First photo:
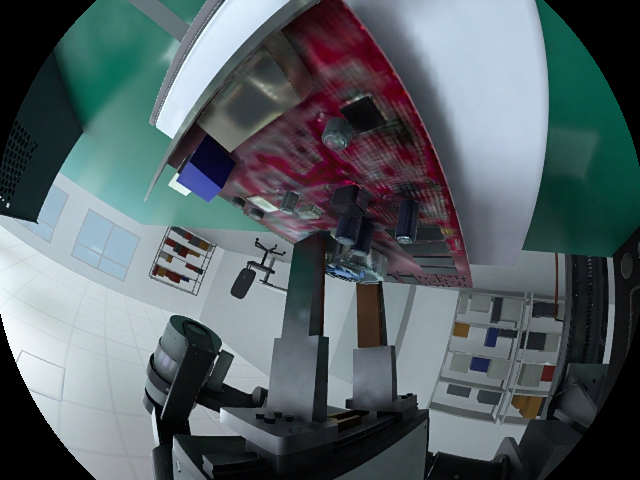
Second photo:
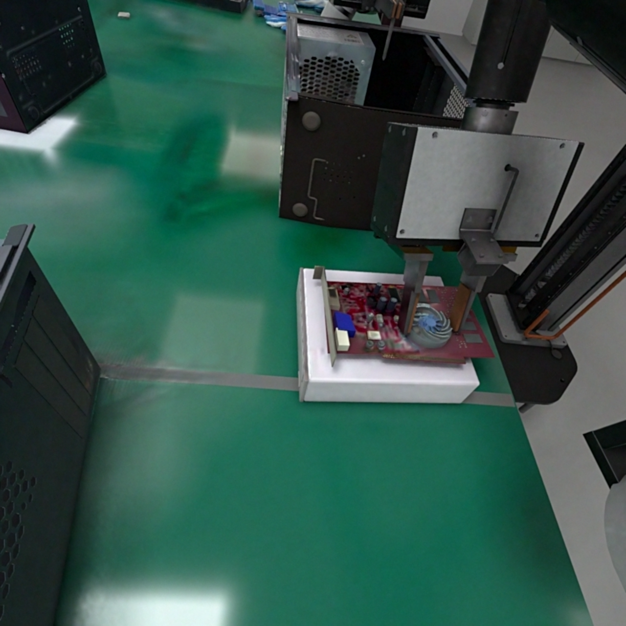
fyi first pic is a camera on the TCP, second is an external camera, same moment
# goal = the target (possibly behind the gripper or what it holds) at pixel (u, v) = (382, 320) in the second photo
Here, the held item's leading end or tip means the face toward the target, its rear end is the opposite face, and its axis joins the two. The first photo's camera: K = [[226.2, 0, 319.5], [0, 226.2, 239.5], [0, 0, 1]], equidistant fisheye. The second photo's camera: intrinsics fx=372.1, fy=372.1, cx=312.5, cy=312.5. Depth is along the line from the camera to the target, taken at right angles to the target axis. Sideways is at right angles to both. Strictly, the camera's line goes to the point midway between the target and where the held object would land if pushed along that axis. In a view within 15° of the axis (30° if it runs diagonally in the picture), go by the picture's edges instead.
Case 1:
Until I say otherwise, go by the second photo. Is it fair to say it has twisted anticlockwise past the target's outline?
Yes
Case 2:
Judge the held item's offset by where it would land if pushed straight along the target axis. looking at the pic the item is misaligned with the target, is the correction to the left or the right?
to the left
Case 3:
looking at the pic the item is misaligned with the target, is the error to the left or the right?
to the right
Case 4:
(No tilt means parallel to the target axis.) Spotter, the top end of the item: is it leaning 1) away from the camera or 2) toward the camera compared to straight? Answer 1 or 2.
1
